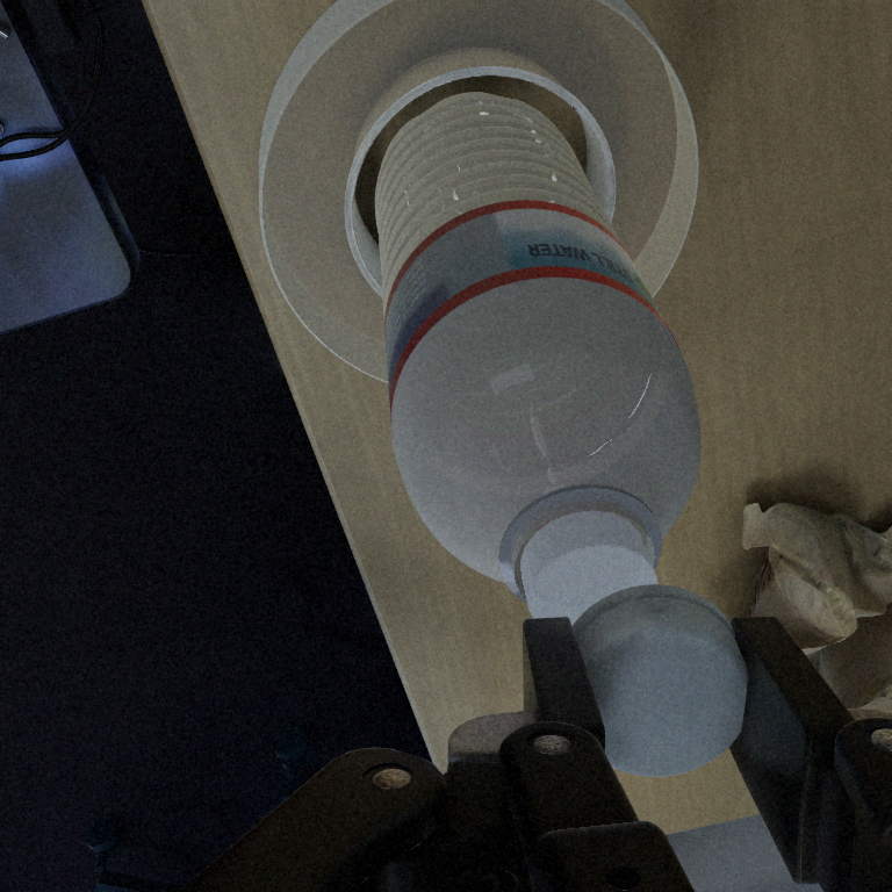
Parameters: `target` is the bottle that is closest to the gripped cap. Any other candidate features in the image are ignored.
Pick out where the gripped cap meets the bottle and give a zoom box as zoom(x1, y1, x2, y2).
zoom(510, 470, 820, 780)
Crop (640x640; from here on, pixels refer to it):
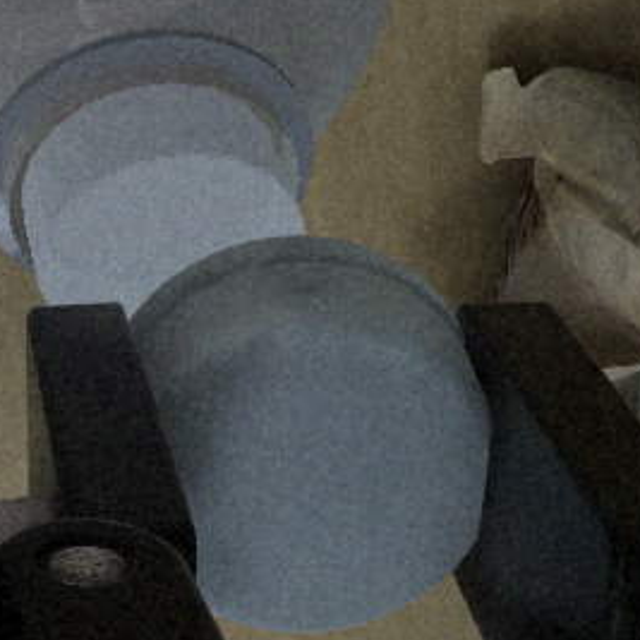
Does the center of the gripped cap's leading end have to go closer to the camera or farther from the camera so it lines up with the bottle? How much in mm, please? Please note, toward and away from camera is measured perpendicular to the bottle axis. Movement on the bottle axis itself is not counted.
1.7 mm closer
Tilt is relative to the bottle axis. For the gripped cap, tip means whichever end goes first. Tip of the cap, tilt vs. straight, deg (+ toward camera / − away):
-14.3°
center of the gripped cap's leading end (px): (286,397)
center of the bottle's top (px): (171,259)
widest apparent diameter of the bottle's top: 271 px
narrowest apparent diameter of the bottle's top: 196 px
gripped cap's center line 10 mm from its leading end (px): (310,473)
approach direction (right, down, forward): [-0.08, -0.56, 0.82]
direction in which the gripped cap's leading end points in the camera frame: [0.00, -0.36, 0.93]
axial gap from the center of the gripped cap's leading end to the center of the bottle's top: 15.9 mm
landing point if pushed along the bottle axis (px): (239,255)
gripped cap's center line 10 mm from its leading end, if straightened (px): (319,498)
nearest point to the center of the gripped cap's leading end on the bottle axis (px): (212,401)
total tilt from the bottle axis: 14.3°
